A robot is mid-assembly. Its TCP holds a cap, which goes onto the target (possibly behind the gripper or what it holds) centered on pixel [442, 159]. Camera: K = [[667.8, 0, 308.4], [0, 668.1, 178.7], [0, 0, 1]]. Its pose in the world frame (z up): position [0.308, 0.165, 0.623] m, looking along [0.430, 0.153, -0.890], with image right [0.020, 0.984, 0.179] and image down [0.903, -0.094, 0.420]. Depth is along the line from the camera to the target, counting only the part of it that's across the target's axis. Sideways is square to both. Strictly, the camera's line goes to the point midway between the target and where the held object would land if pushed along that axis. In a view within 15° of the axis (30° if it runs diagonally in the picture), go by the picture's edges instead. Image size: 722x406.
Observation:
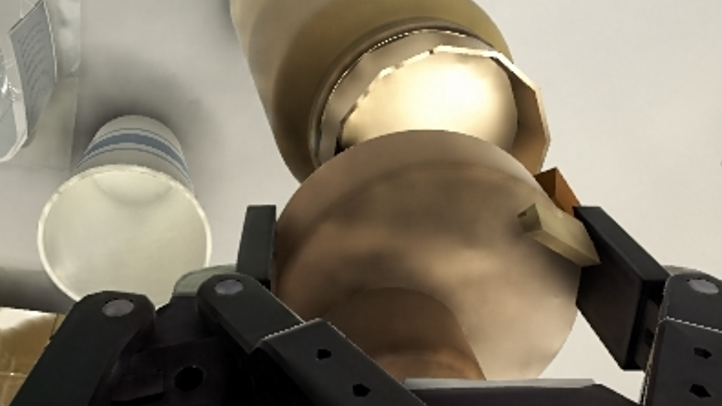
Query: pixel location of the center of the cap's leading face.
(410, 264)
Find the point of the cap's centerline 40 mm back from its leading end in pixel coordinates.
(455, 362)
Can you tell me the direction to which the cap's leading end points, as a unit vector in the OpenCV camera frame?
[-0.09, -0.39, 0.92]
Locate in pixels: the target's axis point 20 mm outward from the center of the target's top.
(469, 188)
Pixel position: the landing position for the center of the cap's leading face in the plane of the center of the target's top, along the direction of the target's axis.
(382, 216)
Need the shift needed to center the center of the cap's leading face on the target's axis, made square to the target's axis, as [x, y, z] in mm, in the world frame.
[-17.0, 17.5, 0.0]
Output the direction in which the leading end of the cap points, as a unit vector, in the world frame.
[0.04, 0.09, -1.00]
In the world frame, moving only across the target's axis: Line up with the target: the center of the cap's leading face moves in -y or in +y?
+y
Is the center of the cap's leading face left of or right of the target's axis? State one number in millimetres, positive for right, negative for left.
-24.0
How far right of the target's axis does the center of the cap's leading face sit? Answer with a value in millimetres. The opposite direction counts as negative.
-24.0
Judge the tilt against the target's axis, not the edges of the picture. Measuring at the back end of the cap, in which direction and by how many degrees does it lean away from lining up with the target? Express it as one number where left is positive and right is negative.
+2.8°
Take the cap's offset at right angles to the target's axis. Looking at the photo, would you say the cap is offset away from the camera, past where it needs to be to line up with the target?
Yes
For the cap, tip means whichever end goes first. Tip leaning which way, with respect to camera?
Away from the camera.
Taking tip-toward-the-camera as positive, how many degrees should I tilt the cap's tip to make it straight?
4.9 degrees
